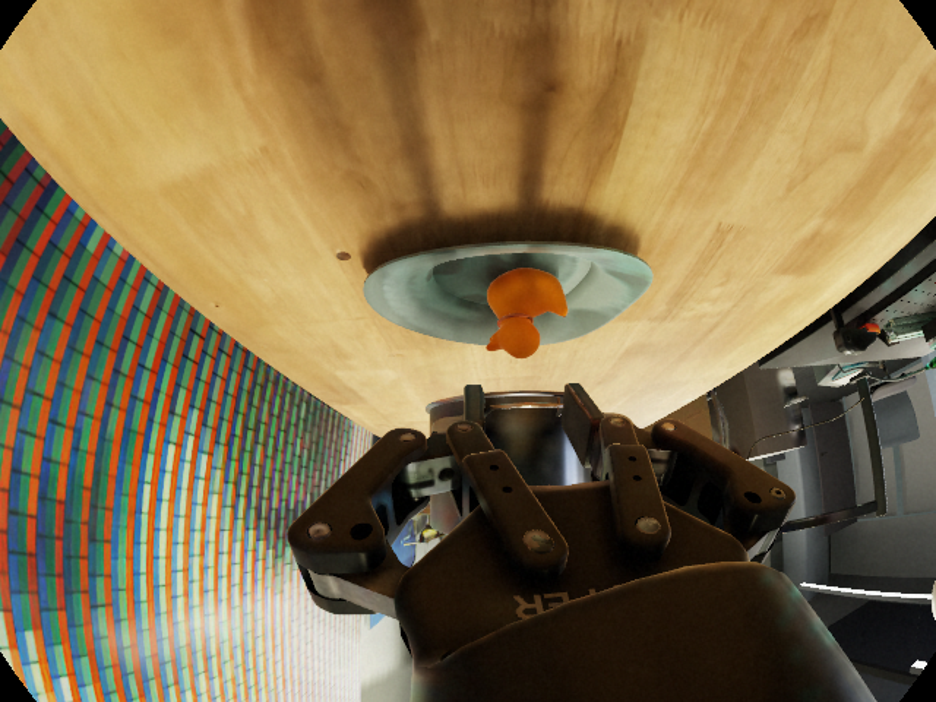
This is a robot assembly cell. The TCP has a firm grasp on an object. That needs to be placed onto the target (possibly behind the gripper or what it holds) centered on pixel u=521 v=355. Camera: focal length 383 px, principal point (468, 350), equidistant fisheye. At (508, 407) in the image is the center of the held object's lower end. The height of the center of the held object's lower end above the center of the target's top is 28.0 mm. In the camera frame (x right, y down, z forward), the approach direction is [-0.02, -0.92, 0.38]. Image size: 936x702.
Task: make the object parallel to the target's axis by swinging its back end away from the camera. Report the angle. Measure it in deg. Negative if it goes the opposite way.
-4
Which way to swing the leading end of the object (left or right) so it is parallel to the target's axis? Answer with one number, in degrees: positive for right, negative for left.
-1
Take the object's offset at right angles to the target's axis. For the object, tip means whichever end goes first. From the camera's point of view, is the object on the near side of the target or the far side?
The far side.
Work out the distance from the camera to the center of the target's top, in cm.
22.3 cm
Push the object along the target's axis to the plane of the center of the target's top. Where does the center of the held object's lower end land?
(505, 362)
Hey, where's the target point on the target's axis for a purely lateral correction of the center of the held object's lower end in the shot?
(525, 402)
